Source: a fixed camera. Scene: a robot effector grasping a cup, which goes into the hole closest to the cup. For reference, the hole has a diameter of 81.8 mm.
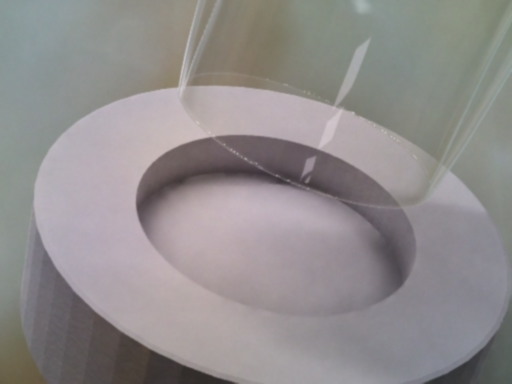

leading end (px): [306, 137]
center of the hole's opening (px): [277, 218]
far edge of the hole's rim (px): [298, 143]
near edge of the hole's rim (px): [253, 307]
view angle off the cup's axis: 71°
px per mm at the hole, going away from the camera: 2.1
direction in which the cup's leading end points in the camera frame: [-0.36, 0.85, 0.38]
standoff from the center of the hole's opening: 34.2 mm
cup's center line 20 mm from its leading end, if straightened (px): [323, 73]
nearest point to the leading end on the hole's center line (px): [304, 120]
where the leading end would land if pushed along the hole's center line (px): [279, 235]

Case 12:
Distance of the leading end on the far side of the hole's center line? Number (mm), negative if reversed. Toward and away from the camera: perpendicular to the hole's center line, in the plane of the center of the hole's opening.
-8.0

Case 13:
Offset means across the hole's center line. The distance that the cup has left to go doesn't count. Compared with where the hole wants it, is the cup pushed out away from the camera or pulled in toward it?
Pulled in

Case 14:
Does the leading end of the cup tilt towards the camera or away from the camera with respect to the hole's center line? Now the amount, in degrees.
13° towards

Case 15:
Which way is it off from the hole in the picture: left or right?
Right

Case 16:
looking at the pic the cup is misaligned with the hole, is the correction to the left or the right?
to the left

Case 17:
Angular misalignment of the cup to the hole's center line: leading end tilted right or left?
left
